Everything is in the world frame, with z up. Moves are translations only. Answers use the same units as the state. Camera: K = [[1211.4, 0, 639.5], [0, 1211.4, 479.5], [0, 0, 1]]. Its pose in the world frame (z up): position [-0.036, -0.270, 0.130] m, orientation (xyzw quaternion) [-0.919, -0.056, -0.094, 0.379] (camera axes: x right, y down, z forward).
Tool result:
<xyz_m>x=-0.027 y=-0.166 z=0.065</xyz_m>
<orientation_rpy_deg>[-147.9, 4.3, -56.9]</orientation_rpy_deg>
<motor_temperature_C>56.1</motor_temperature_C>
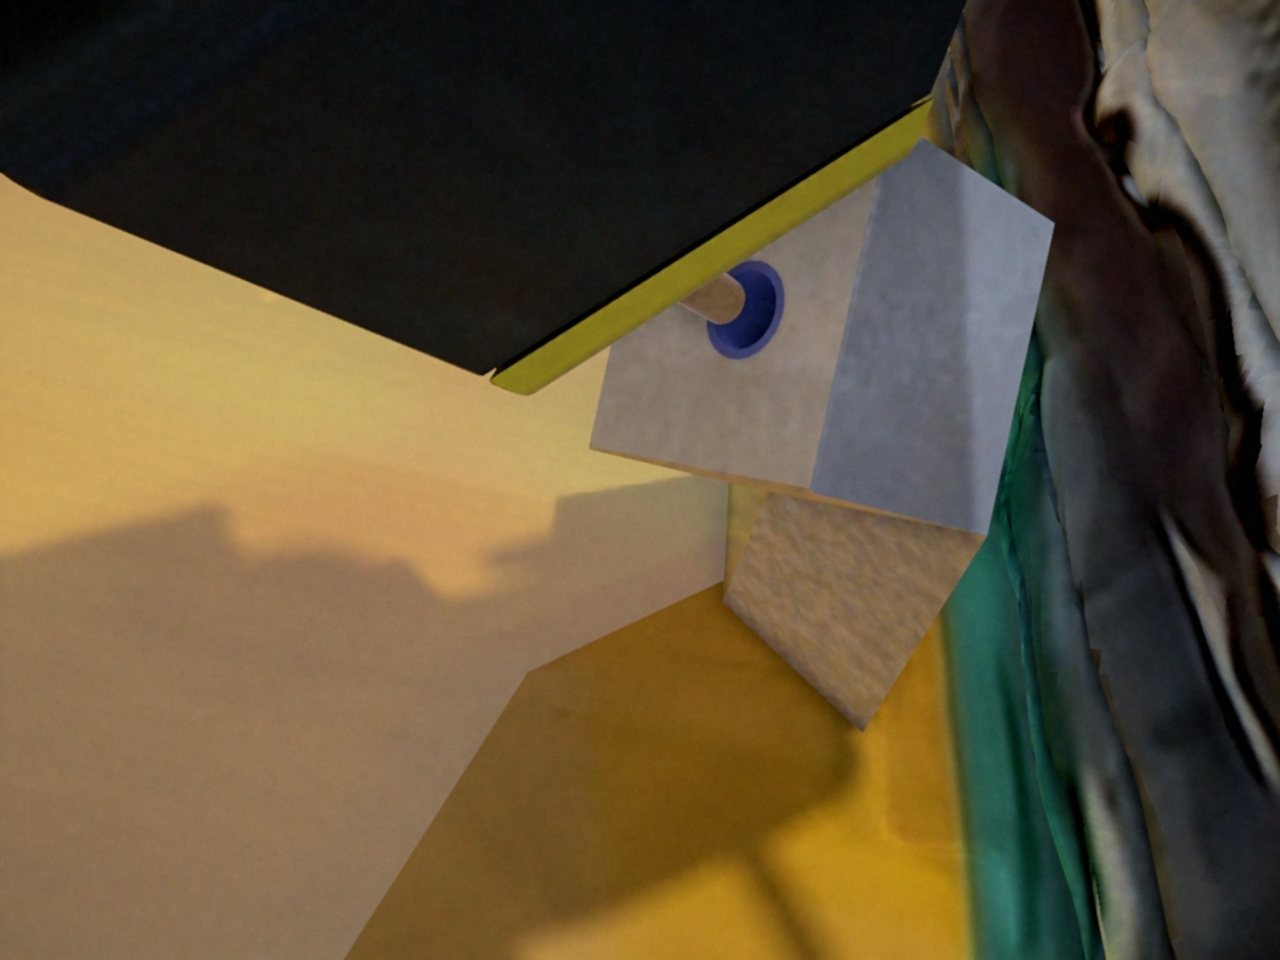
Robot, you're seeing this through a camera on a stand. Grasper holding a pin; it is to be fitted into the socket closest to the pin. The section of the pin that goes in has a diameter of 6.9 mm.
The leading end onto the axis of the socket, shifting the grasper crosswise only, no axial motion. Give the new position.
x=-0.027 y=-0.166 z=0.065

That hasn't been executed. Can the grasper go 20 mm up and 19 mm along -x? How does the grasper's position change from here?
x=-0.019 y=0.000 z=0.020

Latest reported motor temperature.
56.1 C
